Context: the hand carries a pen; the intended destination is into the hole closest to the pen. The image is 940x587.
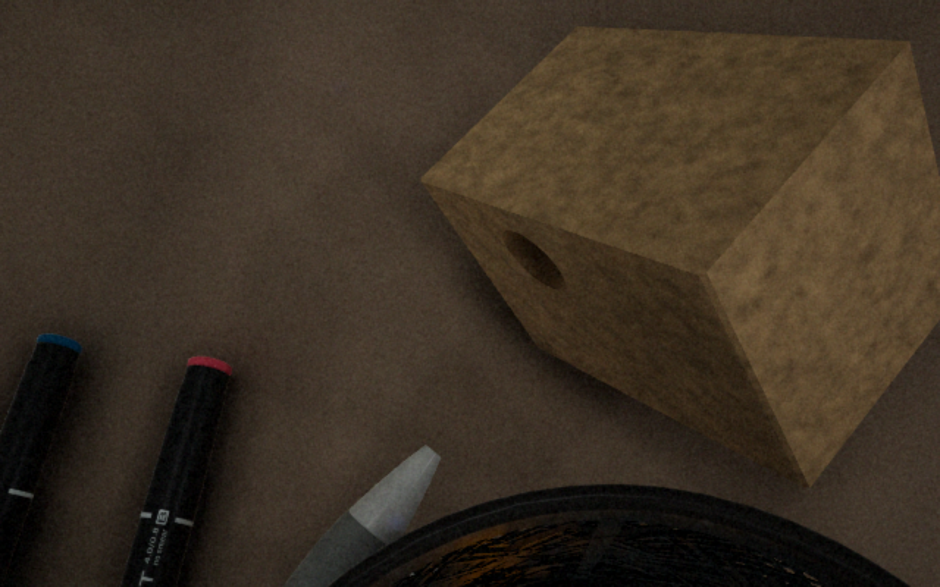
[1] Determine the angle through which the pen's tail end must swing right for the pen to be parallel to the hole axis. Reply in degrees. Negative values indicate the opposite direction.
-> -4
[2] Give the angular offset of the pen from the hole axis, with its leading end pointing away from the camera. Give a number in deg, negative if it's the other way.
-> -4
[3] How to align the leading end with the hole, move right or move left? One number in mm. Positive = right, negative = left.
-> -9.5
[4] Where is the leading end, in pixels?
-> (433, 450)
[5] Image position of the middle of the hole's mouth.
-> (533, 260)
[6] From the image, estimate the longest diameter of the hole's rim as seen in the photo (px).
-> 82
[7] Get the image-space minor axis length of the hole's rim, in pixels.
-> 26
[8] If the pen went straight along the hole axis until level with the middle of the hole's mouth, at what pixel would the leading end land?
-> (573, 298)
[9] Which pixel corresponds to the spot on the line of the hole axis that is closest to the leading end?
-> (391, 410)
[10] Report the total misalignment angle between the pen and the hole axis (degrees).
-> 6
